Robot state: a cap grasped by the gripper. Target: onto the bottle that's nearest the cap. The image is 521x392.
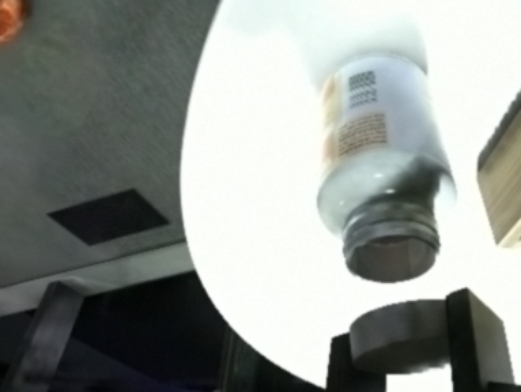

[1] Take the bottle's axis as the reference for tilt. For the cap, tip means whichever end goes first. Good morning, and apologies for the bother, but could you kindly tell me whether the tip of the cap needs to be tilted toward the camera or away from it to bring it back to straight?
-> Away
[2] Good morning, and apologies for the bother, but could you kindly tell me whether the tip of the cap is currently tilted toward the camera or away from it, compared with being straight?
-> Toward
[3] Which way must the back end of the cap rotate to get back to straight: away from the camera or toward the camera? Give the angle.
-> Toward the camera, 6°
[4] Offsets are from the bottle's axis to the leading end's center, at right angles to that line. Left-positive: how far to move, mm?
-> 4 mm
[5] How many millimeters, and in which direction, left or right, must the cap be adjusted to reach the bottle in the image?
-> 4 mm, left
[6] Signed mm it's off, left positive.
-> -4 mm
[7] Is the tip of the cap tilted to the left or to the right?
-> The tip is tilted to the left.
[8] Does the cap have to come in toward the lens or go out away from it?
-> out
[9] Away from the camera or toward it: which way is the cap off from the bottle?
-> toward
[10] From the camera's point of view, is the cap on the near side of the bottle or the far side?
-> The near side.
